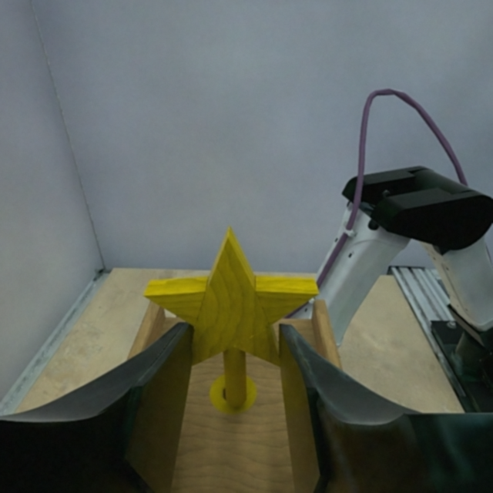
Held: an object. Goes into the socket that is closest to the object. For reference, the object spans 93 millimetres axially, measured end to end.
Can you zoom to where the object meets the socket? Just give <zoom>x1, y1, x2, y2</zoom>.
<zoom>170, 320, 290, 440</zoom>
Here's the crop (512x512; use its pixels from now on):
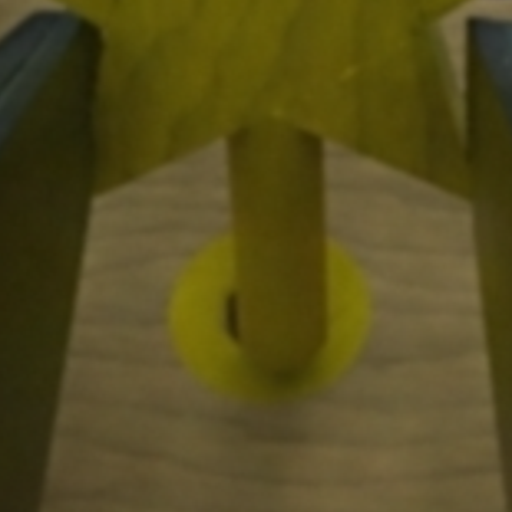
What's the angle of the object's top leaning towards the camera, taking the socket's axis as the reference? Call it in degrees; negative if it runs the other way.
-3
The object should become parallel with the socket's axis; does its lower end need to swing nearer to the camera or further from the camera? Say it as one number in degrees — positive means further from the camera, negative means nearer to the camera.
3
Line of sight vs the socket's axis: 35°
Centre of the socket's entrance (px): (270,308)
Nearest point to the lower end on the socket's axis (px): (269,296)
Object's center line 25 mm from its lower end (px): (277,188)
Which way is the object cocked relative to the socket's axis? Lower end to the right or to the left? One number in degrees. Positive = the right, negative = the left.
0
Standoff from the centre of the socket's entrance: 0.22 cm
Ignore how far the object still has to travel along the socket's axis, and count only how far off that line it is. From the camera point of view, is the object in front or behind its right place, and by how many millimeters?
In front, 6.1 mm
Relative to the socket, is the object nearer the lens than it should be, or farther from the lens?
Nearer
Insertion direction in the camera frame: [0.01, 0.85, 0.52]
